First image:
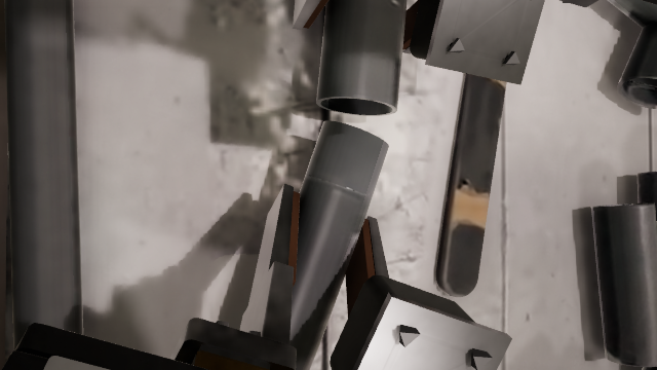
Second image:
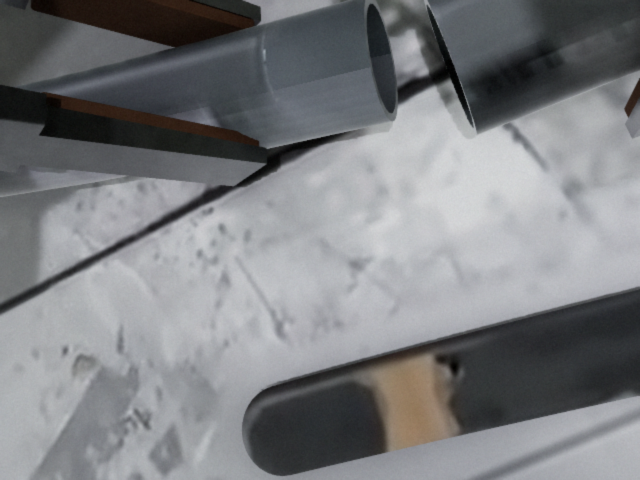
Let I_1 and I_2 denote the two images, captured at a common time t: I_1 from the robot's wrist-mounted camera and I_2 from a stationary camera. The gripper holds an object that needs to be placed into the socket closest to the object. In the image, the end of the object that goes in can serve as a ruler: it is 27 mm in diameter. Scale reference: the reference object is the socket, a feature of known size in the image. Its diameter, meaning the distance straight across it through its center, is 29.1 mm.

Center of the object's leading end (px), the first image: (356, 134)
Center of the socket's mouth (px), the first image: (356, 105)
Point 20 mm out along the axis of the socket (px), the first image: (351, 154)
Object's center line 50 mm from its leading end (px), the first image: (310, 257)
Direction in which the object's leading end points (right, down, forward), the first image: [0.35, -0.93, 0.09]
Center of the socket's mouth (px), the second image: (452, 66)
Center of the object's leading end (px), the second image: (382, 59)
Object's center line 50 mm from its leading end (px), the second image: (178, 104)
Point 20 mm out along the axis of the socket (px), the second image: (369, 101)
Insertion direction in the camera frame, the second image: [0.91, -0.36, -0.21]
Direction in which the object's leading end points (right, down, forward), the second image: [0.94, -0.13, -0.31]
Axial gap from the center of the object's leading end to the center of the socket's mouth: 13 mm
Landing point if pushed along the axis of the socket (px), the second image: (441, 32)
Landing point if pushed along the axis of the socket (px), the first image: (359, 100)
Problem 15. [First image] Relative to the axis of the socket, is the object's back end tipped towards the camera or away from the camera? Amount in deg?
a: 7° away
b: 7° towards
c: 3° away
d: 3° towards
d
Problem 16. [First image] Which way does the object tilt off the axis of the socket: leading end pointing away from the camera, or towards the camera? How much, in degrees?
Away, 3°
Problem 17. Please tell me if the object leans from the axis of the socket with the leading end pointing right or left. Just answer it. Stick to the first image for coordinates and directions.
Right
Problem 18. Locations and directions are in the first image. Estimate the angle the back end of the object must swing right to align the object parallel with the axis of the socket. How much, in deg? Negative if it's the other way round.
14
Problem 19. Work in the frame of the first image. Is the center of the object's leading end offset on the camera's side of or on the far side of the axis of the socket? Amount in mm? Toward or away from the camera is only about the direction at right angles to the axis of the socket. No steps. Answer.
Camera's side, 11 mm
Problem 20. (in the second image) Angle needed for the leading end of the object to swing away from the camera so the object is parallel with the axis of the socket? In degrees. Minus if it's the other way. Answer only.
9
